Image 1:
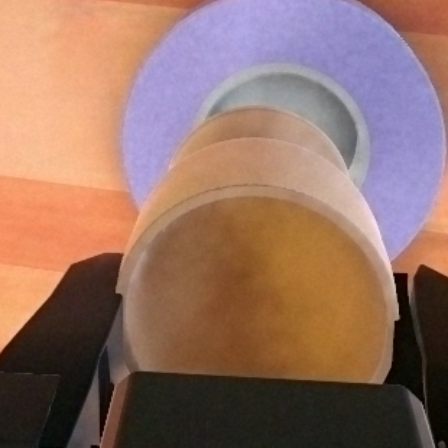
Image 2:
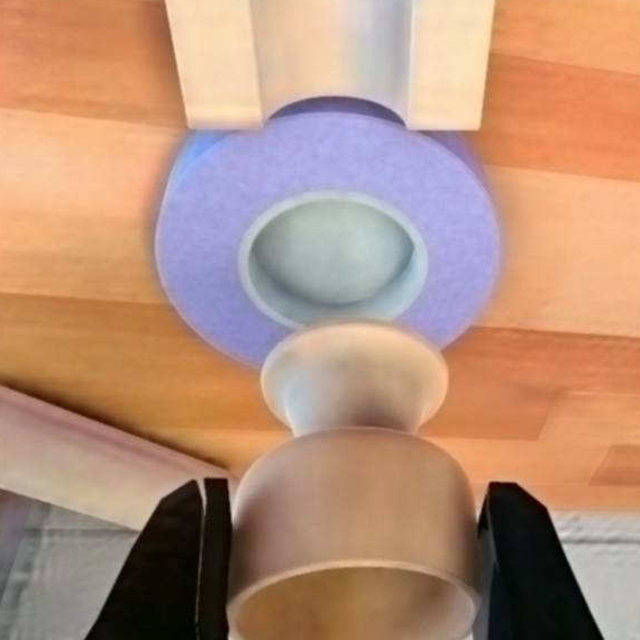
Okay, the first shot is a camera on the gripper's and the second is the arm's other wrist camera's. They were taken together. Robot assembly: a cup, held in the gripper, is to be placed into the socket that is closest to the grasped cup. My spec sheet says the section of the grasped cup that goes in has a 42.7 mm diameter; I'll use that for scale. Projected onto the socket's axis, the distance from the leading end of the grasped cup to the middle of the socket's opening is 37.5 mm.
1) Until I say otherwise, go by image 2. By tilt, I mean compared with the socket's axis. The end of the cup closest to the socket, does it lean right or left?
It leans right.
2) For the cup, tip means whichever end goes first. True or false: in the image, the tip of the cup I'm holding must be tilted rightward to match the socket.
False
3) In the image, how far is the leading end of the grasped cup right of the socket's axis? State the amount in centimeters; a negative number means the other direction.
0.46
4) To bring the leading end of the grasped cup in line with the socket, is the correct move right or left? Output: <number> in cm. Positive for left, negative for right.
0.46
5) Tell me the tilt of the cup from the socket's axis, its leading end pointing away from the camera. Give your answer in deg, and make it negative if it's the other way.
-1
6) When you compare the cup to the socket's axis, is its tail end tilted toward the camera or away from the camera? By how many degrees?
away, 1°
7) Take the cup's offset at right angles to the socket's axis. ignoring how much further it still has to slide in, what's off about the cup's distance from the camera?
it's too far
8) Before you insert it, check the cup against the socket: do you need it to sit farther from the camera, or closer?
Closer
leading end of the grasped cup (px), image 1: (257, 194)
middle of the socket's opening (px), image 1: (278, 149)
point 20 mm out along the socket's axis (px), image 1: (278, 176)
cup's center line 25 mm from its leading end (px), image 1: (256, 240)
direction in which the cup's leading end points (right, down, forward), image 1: [0.10, -0.16, 0.98]
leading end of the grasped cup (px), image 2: (356, 381)
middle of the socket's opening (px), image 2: (334, 269)
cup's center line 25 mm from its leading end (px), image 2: (356, 474)
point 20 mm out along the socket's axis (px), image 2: (335, 321)
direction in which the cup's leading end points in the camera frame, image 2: [-0.07, -0.71, 0.70]
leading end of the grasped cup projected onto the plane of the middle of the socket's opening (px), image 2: (352, 275)
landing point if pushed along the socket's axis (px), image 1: (262, 142)
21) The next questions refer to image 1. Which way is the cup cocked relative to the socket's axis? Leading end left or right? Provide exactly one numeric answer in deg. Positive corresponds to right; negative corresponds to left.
-1
